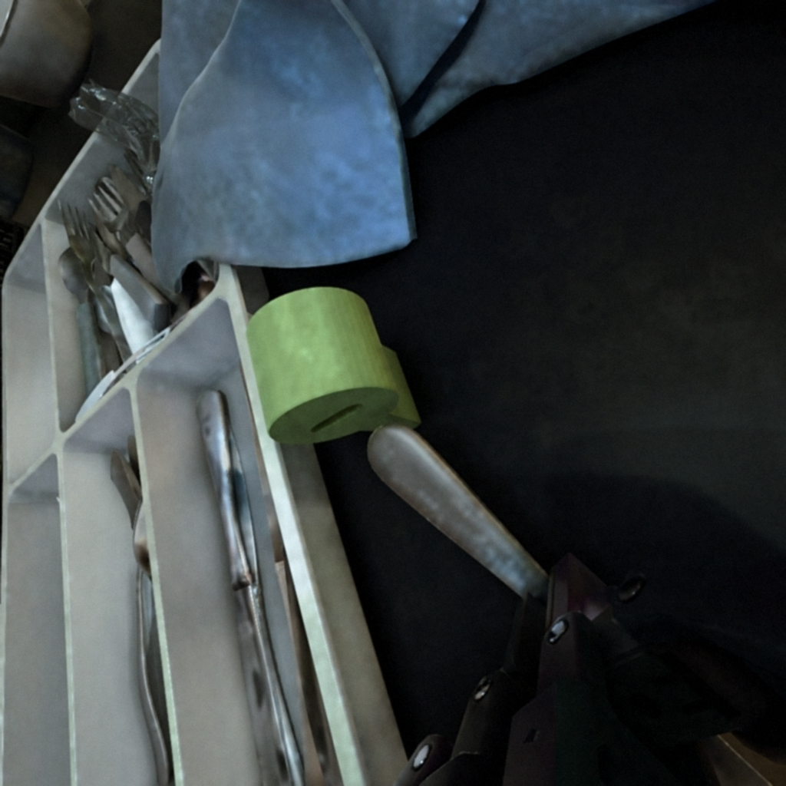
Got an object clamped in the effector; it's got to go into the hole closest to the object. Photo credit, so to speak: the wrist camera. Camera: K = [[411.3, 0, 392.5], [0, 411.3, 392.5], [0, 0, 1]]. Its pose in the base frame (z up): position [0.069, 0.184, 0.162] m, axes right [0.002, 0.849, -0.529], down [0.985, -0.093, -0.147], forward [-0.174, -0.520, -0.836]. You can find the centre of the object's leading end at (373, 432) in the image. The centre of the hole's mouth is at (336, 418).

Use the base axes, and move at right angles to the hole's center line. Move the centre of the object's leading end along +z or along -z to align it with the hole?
+z
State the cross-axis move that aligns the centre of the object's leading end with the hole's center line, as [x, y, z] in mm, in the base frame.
[3.0, -7.6, 7.3]
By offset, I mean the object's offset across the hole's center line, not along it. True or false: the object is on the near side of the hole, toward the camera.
False
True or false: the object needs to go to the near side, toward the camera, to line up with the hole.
True
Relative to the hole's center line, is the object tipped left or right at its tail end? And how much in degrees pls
27° right
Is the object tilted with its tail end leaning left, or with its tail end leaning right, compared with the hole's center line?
right
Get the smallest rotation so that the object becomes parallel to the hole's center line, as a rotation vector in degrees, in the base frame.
[5, -14, -23]
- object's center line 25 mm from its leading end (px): (427, 483)
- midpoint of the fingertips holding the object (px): (571, 601)
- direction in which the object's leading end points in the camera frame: [-0.71, -0.65, 0.27]
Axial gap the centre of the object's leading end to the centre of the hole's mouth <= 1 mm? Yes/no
no
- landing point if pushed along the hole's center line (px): (366, 410)
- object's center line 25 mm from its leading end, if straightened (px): (396, 503)
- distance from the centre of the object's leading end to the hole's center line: 11.0 mm
